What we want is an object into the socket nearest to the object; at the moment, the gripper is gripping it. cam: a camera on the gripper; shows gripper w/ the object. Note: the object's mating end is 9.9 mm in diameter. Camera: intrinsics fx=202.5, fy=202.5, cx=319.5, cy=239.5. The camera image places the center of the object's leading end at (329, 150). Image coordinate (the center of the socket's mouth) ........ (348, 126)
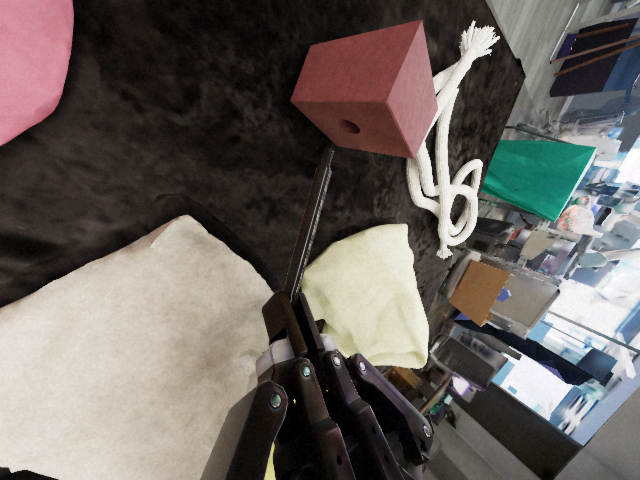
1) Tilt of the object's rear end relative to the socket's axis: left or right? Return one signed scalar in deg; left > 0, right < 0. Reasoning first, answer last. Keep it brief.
Leading end at (329, 150)
50 mm back along its center line: (308, 226)
If it were straight, that would be at (299, 223)
The difference has a component of 9.5 px right
At about 1.56 px/mm, that's 9.5 / 1.56 = 6.1 mm
Its rear end leans asin(6.1 / 50) = 7° that way, so its leading end points left
Final answer: -7
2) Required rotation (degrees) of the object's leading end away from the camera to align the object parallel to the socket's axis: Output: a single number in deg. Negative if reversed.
-9
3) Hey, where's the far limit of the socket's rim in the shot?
(346, 131)
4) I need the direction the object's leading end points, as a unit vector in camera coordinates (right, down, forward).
[0.26, -0.96, 0.01]
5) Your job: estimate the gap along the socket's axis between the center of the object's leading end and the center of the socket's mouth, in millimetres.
17.2
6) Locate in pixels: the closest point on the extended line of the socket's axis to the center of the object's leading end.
(337, 153)
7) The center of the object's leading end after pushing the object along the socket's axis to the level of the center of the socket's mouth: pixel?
(340, 122)
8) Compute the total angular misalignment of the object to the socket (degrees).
12
